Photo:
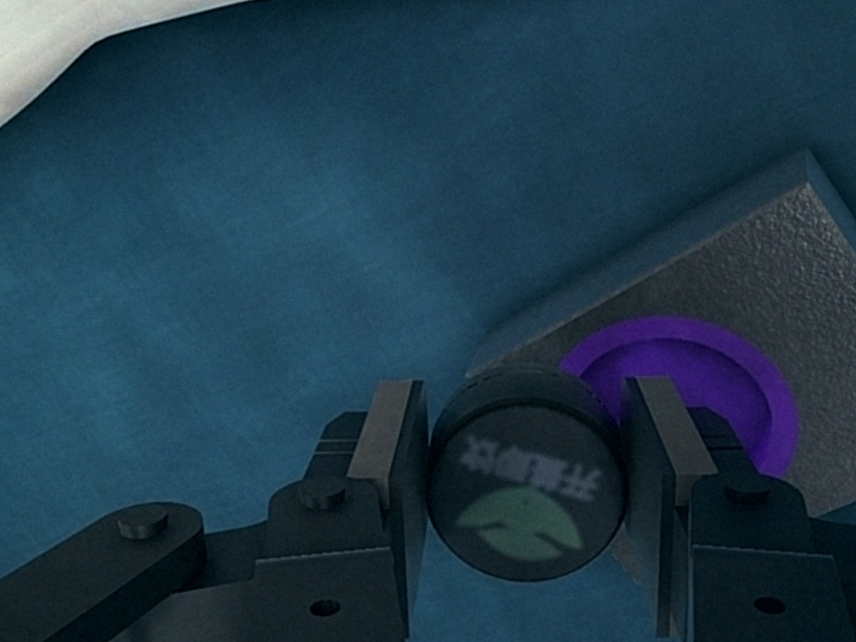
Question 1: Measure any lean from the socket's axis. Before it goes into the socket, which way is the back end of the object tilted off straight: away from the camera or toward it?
The back end is tilted 14° toward the camera.
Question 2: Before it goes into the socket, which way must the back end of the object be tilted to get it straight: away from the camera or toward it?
The back end must be tilted 14° away from the camera.
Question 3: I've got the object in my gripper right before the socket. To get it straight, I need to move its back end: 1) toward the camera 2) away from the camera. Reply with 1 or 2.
2
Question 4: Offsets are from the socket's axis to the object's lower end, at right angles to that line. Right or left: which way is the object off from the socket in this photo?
It's off to the left.
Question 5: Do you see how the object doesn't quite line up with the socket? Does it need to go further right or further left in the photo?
It needs to go further right.
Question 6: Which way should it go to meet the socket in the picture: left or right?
Right
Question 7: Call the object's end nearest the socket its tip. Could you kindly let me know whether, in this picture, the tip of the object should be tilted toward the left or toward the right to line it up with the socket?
The tip should be tilted toward the right.
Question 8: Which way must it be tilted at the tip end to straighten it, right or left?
right
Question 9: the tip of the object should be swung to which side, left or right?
right
